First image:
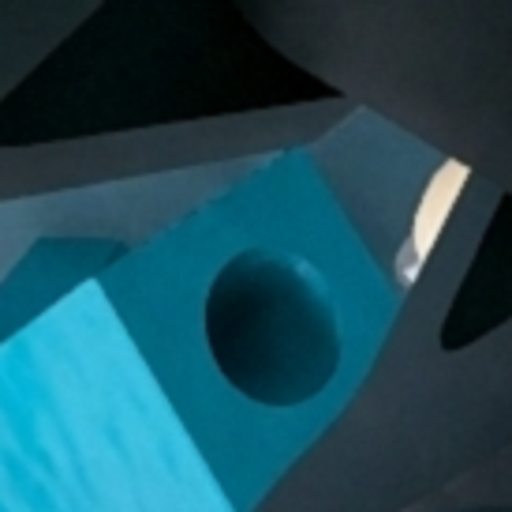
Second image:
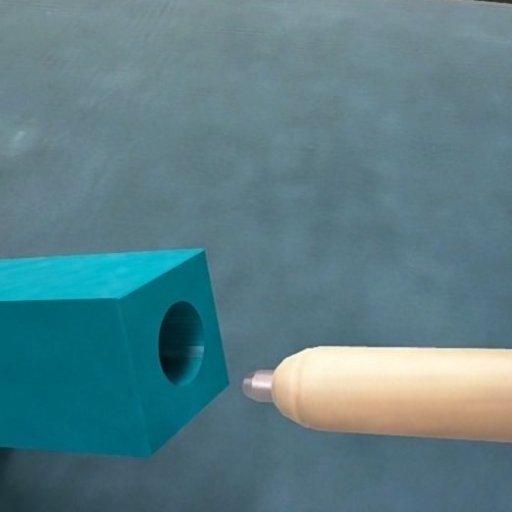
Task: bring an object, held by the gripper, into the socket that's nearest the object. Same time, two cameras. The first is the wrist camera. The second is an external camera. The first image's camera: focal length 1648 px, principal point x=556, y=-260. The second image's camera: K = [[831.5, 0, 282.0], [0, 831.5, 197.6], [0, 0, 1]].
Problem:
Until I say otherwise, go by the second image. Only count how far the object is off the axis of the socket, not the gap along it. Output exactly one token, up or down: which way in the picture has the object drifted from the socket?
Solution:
down

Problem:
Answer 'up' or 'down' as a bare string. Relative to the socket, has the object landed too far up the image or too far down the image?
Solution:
down

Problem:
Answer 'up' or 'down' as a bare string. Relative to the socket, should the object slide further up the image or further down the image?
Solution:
up
